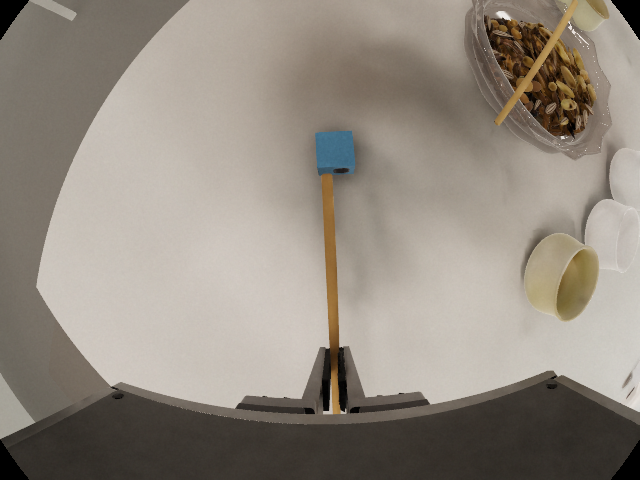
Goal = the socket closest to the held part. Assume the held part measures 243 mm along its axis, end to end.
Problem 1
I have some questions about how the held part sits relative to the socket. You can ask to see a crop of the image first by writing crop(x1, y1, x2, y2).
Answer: crop(270, 130, 370, 230)
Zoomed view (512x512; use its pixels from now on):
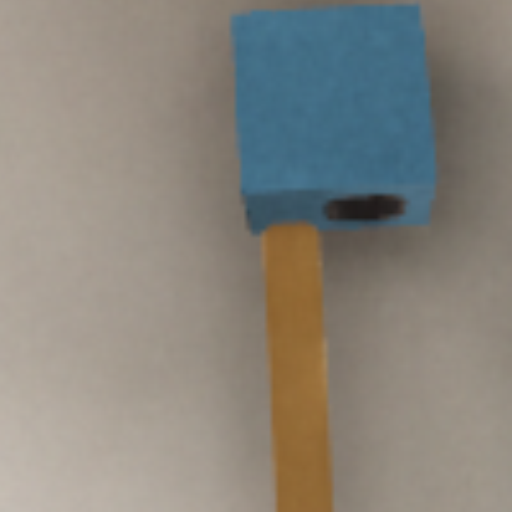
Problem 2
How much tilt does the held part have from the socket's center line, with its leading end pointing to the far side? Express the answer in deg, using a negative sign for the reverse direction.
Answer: -3
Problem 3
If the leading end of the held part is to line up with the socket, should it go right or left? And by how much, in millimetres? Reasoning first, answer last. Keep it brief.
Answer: Leading end at (290, 228), socket at (365, 208)
Gap along the axis ≈ 3.2 mm
Pushed straight in, it lands at (289, 204)
Its miss has a component of 76.1 px left
Scale that way ≈ 8.03 px/mm
Offset = 76.1 / 8.03 = 9.5 mm
=> 9.5 mm right
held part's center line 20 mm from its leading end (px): (298, 388)
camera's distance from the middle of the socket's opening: 16.9 cm
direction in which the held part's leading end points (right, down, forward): [-0.05, -1.00, 0.00]
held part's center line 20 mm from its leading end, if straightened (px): (299, 387)
